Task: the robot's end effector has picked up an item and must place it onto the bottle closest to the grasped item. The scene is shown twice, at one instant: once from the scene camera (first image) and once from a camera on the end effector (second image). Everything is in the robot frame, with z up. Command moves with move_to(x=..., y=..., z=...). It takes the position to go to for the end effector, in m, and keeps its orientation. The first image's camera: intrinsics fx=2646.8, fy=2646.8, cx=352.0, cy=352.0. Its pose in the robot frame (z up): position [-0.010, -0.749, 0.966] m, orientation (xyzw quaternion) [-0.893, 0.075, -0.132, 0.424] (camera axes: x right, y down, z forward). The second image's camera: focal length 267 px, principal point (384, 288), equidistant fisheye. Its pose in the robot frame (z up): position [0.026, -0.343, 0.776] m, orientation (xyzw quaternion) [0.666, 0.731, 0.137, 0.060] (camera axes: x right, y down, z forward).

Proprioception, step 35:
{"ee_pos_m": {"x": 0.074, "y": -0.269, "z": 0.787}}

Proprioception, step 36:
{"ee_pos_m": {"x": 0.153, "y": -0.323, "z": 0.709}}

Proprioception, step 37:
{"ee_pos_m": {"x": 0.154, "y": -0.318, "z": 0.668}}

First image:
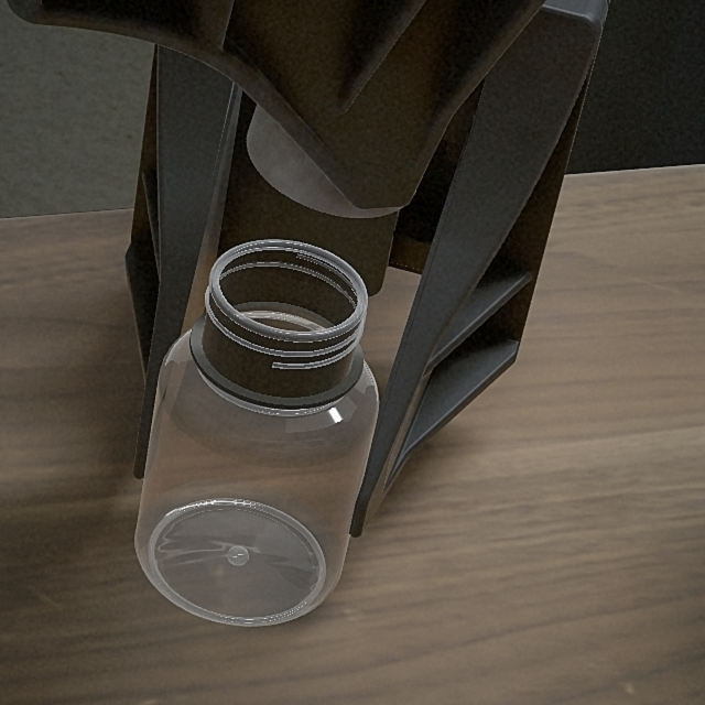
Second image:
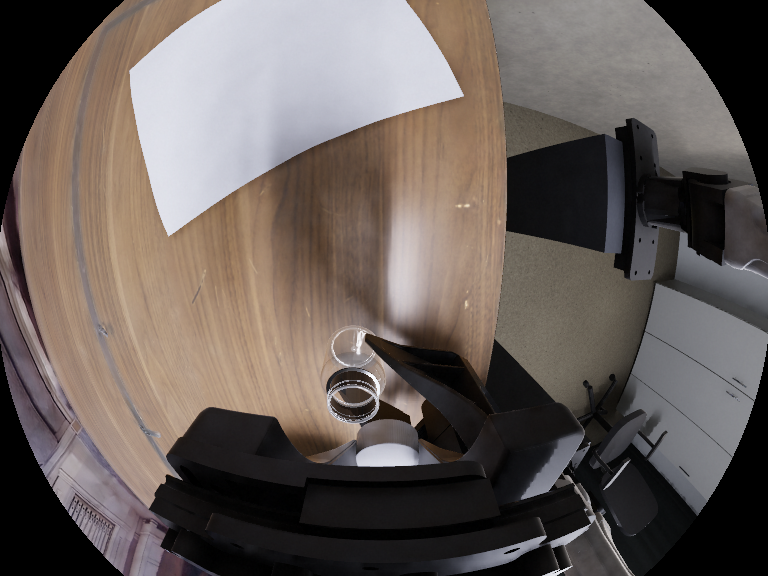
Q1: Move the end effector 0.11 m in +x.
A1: move_to(x=0.264, y=-0.318, z=0.668)

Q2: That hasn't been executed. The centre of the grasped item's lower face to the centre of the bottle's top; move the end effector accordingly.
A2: move_to(x=0.142, y=-0.340, z=0.652)

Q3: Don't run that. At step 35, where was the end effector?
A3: {"x": 0.074, "y": -0.269, "z": 0.787}
